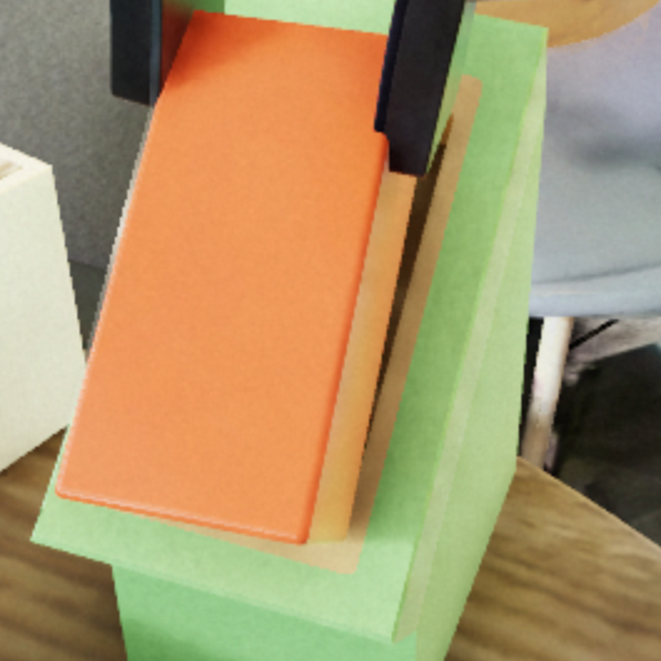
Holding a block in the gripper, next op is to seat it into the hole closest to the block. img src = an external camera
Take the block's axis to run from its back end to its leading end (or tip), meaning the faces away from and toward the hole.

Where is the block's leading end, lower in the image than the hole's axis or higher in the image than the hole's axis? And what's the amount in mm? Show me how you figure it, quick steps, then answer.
Leading end at x=287, y=303, hole at x=299, y=283
Gap along the axis ≈ 2.9 mm
Pushed straight in, it lands at x=291, y=307
Its miss has a component of 23.9 px down in the image
Scale that way ≈ 6.95 px/mm
Offset = 23.9 / 6.95 = 3.4 mm
Answer: lower, 3.4 mm
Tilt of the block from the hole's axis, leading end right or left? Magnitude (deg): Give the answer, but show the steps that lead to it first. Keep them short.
Leading end at x=287, y=303
20 mm back along its center line: x=251, y=270
If it were straight, that would be at x=254, y=270
The difference has a component of 3.3 px left
At about 8.06 px/mm, that's 3.3 / 8.06 = 0.4 mm
Its back end leans asin(0.4 / 20) = 1° that way, so its leading end points right
Answer: right, 1 degree
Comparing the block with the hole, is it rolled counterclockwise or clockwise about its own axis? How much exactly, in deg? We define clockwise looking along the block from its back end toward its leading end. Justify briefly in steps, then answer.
Across its leading end, its midline runs from x=239, y=523 to x=331, y=104
Matched to the hole, that would run from x=224, y=520 to x=345, y=106
So it's rolled about 4° counterclockwise
Answer: counterclockwise, 4 degrees
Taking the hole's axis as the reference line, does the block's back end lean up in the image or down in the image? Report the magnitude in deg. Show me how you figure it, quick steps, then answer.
Leading end at x=287, y=303
20 mm back along its center line: x=251, y=270
If it were straight, that would be at x=254, y=270
The difference has a component of 0.4 px down in the image
At about 8.0 px/mm, that's 0.4 / 8.0 = 0.0 mm
Its back end leans asin(0.0 / 20) = 0° that way
Answer: 0 degrees
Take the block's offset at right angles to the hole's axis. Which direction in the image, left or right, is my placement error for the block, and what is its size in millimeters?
Left, 1.0 mm
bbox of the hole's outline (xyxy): [132, 69, 455, 526]
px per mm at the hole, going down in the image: 6.9
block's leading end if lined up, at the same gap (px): x=295, y=279
